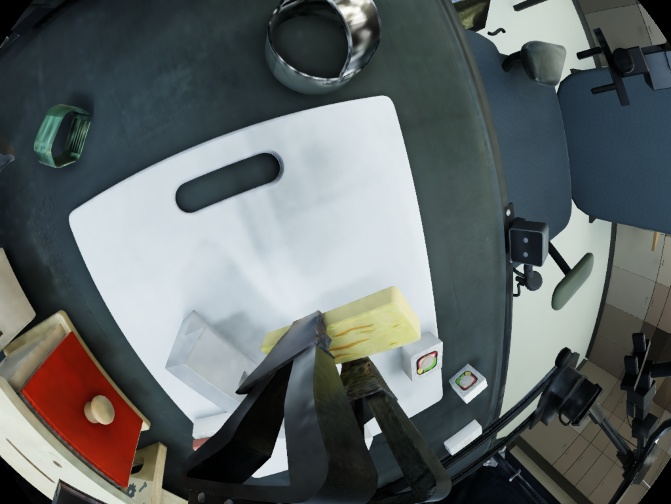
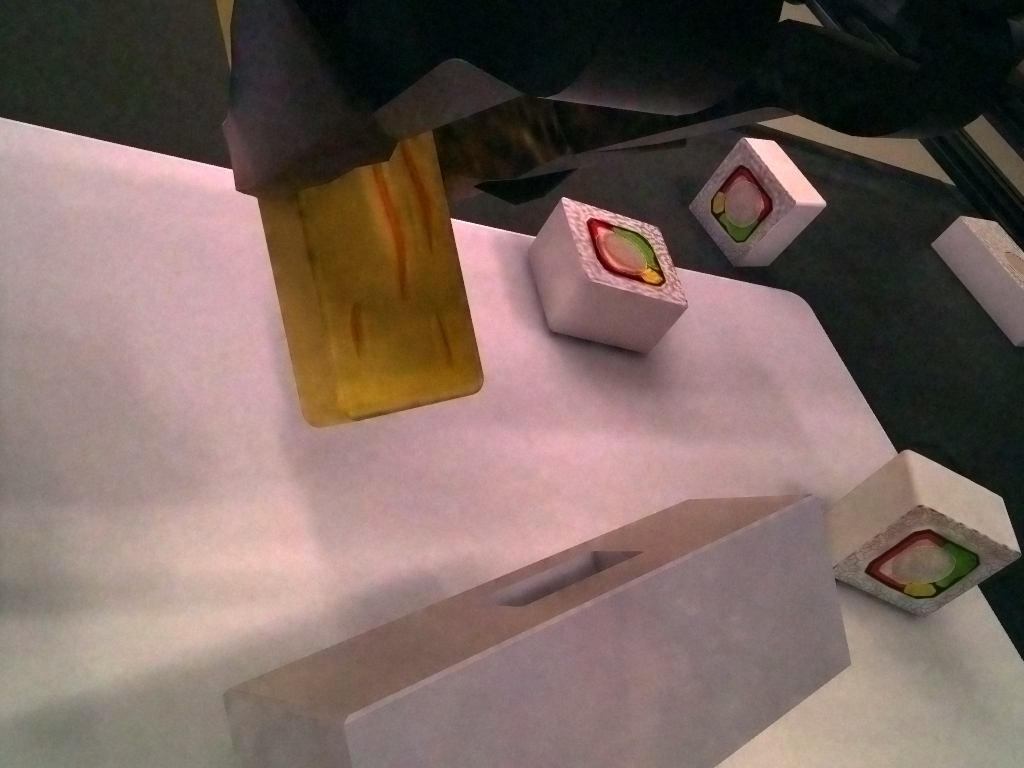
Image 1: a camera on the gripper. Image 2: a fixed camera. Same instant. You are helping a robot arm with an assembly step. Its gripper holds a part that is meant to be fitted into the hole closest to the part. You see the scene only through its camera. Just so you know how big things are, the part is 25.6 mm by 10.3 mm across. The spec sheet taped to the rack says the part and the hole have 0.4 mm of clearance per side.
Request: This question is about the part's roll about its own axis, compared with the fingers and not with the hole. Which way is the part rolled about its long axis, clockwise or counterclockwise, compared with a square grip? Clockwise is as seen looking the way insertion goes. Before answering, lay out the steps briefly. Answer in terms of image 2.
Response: Across its leading end, its midline runs from (325, 427) to (465, 396)
Square in the fingers, that would run from (329, 427) to (461, 397)
So it's rolled about 5° clockwise
=> clockwise
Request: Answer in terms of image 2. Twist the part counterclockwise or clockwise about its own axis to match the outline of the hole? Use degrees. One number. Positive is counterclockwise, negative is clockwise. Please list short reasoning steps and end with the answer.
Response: Across its leading end, its midline runs from (325, 427) to (465, 396)
Matched to the hole, that would run from (326, 427) to (464, 396)
So it's rolled about 1° clockwise
=> +1
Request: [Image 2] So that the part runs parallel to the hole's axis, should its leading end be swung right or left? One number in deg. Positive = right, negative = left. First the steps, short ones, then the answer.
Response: Leading end at (399, 411)
30 mm back along its center line: (356, 206)
If it were straight, that would be at (357, 205)
The difference has a component of 1.0 px left
At about 7.04 px/mm, that's 1.0 / 7.04 = 0.1 mm
Its back end leans asin(0.1 / 30) = 0° that way
=> 0
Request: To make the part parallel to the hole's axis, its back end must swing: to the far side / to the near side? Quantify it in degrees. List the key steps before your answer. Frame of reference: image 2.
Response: If it were straight, the part would be seen about 88° from end-on
It's seen about 89° from end-on
Its back end leans 89 - 88 = 1° to the far side, so its leading end points to the near side
=> near side, 1 degree
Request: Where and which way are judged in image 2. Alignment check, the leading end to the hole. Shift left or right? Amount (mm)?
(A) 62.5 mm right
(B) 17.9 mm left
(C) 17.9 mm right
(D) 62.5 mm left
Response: C
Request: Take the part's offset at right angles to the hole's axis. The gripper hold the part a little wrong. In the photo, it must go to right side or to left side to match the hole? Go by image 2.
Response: Right side
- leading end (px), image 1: (277, 354)
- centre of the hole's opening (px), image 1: (256, 389)
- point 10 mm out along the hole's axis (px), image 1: (267, 387)
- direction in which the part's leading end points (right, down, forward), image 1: [-0.81, 0.41, 0.43]
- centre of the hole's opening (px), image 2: (560, 576)
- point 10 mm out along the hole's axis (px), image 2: (546, 509)
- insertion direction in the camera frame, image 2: [0.20, 0.98, 0.02]
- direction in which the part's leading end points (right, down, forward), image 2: [0.20, 0.98, 0.01]
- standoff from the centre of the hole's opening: 28.2 mm
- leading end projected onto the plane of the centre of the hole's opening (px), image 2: (439, 602)
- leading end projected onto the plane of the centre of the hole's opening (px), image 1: (246, 362)
